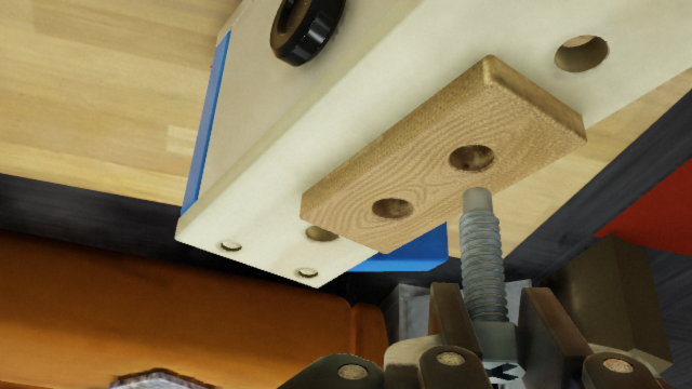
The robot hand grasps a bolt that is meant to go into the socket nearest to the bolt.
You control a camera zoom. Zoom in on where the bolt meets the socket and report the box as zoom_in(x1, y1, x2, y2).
zoom_in(360, 110, 550, 300)
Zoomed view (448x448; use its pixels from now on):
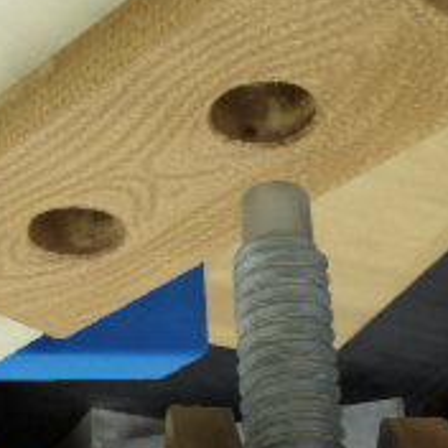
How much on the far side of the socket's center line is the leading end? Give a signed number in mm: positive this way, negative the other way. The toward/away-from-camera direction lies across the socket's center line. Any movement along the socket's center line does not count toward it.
1.8
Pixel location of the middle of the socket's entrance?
(263, 115)
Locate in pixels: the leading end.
(274, 197)
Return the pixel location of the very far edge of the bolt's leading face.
(275, 216)
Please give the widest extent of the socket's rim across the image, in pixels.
107
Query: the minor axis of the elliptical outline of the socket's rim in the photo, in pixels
62
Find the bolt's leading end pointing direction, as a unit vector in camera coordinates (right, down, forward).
[0.04, -0.83, 0.55]
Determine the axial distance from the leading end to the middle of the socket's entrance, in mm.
11.2
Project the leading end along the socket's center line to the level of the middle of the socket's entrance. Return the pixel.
(267, 123)
